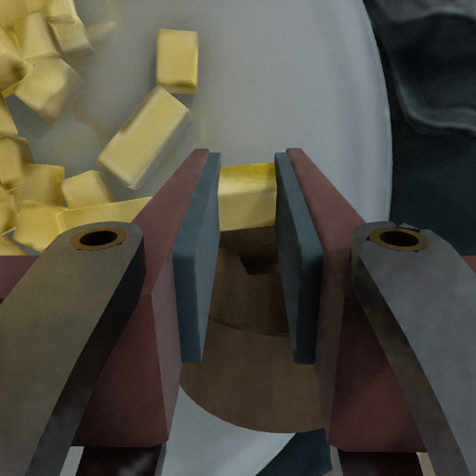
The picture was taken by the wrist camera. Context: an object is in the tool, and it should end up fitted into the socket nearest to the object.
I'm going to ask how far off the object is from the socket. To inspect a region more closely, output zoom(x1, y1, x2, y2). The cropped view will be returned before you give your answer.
zoom(70, 50, 360, 340)
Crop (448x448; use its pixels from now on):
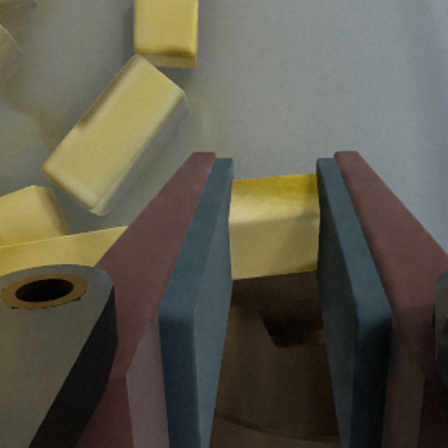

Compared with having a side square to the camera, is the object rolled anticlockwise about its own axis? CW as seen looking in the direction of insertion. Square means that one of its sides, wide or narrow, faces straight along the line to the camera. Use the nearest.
yes

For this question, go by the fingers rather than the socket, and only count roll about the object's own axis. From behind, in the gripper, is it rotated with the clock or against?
against

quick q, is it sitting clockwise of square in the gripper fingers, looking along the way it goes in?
no

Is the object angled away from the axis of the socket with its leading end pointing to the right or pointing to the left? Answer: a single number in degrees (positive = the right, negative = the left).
-1

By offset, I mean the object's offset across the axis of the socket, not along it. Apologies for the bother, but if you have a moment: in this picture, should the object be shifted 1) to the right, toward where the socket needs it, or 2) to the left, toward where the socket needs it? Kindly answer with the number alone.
1

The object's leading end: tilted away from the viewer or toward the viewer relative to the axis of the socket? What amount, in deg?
12° away

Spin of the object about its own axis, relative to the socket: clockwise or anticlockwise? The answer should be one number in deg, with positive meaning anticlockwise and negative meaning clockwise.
-1

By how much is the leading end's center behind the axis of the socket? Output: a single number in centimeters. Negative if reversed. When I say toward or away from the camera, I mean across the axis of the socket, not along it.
0.47

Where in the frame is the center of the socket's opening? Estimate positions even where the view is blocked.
[323, 318]

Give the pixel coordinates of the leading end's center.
[269, 253]

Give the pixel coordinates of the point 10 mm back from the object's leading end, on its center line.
[271, 205]

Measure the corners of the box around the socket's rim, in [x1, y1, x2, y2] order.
[254, 293, 396, 348]

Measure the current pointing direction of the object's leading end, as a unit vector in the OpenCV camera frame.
[-0.03, 0.77, 0.64]

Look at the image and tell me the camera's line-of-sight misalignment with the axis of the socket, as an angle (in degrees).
60

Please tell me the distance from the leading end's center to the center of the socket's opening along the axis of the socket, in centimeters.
0.98

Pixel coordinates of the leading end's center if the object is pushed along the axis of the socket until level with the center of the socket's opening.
[267, 302]

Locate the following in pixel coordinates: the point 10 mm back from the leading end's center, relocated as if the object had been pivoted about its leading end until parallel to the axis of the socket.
[270, 199]
